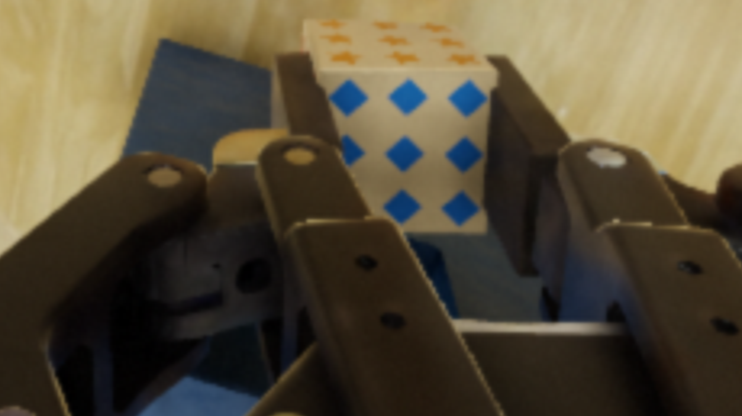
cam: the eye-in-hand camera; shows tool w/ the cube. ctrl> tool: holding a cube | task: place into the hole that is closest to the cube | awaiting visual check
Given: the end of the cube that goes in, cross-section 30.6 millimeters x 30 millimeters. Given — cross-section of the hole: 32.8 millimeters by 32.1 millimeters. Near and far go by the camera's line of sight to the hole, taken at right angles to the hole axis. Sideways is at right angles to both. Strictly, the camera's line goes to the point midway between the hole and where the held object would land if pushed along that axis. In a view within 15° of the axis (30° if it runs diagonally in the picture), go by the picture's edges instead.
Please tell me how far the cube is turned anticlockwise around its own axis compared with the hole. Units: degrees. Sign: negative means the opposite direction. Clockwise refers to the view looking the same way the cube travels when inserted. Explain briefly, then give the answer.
Across its leading end, its midline runs from (303, 194) to (463, 200)
Matched to the hole, that would run from (302, 192) to (464, 203)
So it's rolled about 4° anticlockwise
Answer: 4
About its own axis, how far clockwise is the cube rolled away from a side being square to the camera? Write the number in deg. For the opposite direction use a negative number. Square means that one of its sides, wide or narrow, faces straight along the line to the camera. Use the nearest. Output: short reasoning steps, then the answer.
Across its leading end, its midline runs from (303, 194) to (463, 200)
Square to the camera, that would run from (303, 187) to (465, 208)
So it's rolled about 12° anticlockwise
Answer: -12
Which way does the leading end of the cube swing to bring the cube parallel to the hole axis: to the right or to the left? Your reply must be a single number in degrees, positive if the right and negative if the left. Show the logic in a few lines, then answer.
Leading end at (382, 197)
30 mm back along its center line: (395, 44)
If it were straight, that would be at (441, 59)
The difference has a component of 48.1 px to the left
At about 5.8 px/mm, that's 48.1 / 5.8 = 8.3 mm
Its tail end leans asin(8.3 / 30) = 16° that way, so its leading end points to the right
Answer: -16
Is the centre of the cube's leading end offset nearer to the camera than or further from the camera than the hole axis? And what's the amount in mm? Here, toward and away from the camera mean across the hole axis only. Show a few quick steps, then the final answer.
Leading end at (382, 197), hole at (372, 275)
Gap along the axis ≈ 14.6 mm
Pushed straight in, it lands at (357, 258)
Its miss has a component of 7.6 px further from the camera
Scale that way ≈ 2.94 px/mm
Offset = 7.6 / 2.94 = 2.6 mm
Answer: 2.6 mm further
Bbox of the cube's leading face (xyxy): [295, 161, 486, 240]
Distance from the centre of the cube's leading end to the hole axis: 4.6 mm
